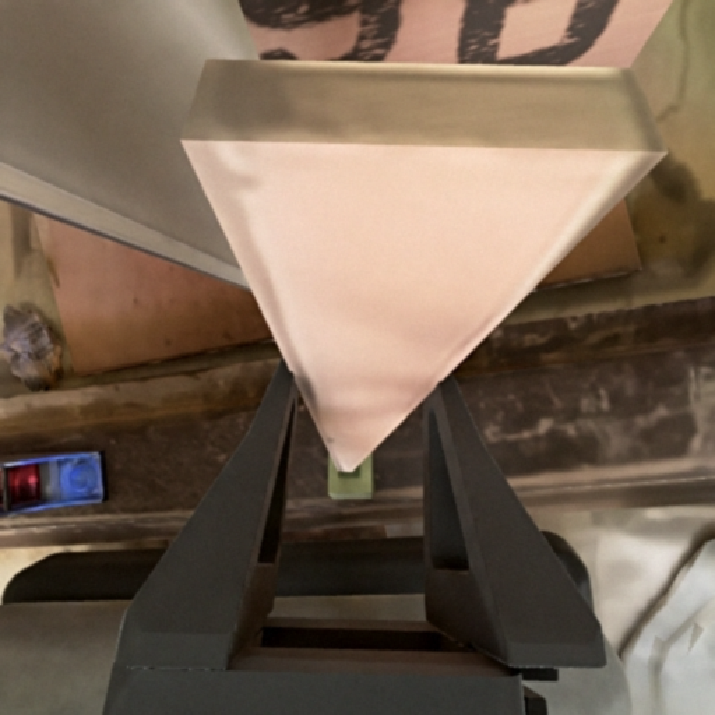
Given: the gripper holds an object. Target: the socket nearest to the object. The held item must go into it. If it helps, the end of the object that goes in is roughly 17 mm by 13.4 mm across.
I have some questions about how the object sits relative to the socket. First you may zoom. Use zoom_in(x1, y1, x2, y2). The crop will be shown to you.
zoom_in(270, 390, 410, 530)
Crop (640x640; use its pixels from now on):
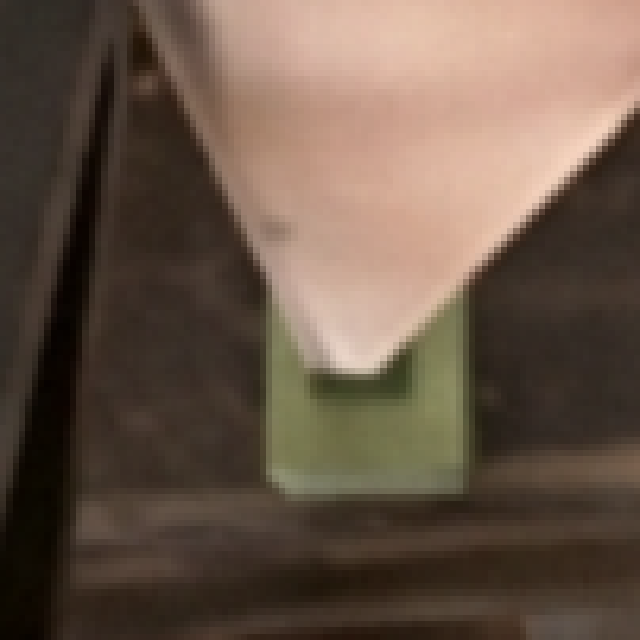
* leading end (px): (345, 304)
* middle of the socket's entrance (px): (359, 334)
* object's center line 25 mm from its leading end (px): (354, 258)
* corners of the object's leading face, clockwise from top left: (315, 238), (381, 241), (376, 372), (308, 369)
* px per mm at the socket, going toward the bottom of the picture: 7.1
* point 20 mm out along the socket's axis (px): (353, 311)
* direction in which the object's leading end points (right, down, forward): [-0.07, 0.43, 0.90]

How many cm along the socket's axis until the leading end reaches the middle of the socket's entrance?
Can't tell exactly from nearly end-on: probably 0.40 to 3.40 cm. A look from the side would settle it.
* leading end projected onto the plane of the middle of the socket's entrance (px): (354, 336)
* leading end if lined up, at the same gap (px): (351, 301)

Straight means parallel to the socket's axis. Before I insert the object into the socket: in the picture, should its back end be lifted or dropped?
Dropped

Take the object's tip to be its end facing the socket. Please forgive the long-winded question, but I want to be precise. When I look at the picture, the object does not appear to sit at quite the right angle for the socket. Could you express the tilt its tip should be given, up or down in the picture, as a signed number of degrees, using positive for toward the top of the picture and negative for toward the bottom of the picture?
+3°
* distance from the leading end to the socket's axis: 0.08 cm
